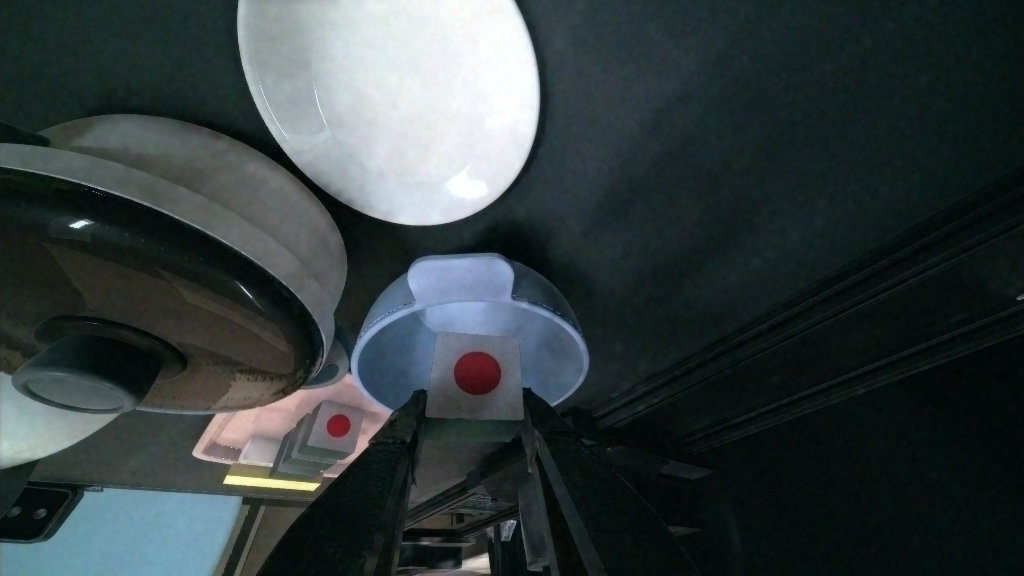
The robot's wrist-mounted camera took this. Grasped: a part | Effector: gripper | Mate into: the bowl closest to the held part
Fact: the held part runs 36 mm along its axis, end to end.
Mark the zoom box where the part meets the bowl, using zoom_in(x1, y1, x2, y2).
zoom_in(260, 10, 770, 520)
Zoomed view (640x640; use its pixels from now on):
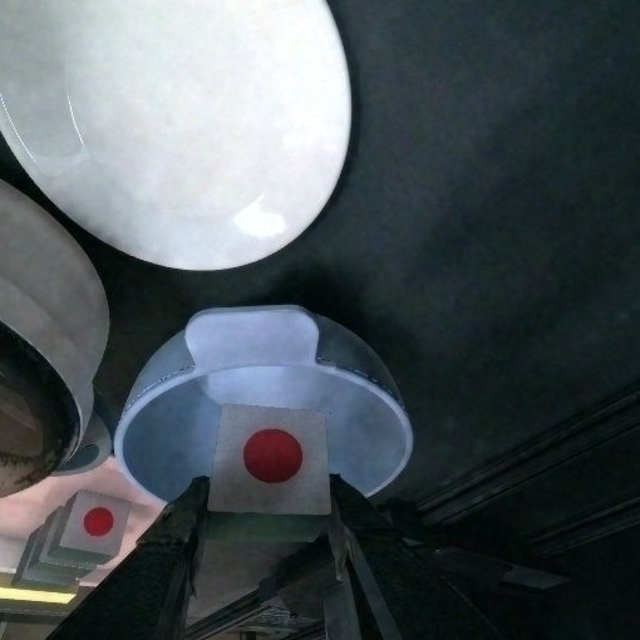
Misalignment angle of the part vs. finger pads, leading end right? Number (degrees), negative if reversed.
+1
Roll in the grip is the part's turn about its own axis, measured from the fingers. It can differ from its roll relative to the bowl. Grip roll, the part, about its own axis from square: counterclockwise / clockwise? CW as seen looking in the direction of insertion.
clockwise
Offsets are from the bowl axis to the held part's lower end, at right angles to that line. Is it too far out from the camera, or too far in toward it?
Too far in toward the camera, 28.5 mm.
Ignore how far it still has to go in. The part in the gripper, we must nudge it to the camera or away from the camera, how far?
Away from the camera, 28.5 mm.
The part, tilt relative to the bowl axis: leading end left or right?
right
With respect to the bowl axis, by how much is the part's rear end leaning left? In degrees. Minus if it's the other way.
+2
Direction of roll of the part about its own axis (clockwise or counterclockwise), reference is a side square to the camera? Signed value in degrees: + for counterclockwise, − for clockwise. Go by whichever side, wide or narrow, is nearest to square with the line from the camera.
-7
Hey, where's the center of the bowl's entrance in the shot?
[270, 462]
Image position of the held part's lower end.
[270, 424]
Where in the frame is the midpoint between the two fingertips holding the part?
[267, 479]
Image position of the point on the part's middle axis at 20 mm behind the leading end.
[269, 476]
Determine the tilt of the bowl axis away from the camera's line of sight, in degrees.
60
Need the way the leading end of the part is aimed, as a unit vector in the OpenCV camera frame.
[-0.06, -0.72, 0.70]
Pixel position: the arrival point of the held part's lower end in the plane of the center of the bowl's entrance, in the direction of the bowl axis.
[270, 421]
